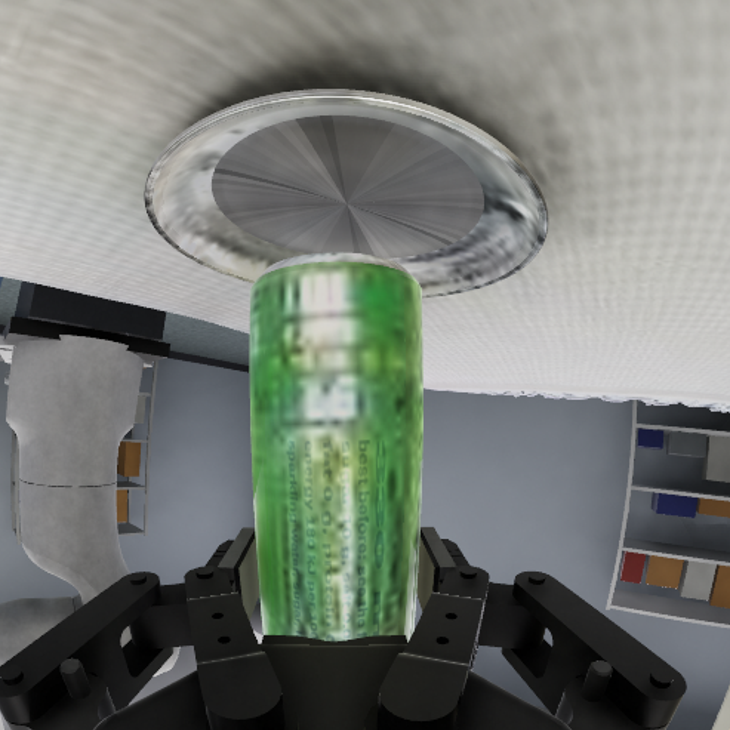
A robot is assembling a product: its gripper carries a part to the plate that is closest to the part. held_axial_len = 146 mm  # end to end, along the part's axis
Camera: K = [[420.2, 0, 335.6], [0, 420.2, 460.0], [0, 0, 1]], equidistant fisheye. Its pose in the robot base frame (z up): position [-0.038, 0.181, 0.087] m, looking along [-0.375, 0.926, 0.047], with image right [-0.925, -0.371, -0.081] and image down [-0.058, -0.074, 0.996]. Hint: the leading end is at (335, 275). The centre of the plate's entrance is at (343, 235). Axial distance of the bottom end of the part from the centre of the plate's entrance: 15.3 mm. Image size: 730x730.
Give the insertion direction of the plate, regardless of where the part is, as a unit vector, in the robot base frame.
[0.00, 0.00, -1.00]
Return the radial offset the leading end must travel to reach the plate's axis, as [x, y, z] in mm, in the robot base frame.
[-1.0, -1.5, 0.0]
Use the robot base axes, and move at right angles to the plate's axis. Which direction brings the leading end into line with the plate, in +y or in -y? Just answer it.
-y
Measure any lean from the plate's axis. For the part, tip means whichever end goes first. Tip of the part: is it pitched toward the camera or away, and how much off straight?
Toward, 5.8°
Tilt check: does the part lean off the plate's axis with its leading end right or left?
left
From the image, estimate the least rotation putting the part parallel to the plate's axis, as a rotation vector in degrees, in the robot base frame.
[4, 7, 0]
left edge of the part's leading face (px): (260, 277)
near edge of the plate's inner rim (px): (357, 103)
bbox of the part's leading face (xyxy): [259, 251, 411, 293]
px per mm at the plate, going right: 2.9
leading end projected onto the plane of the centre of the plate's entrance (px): (339, 236)
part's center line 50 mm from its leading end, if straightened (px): (323, 422)
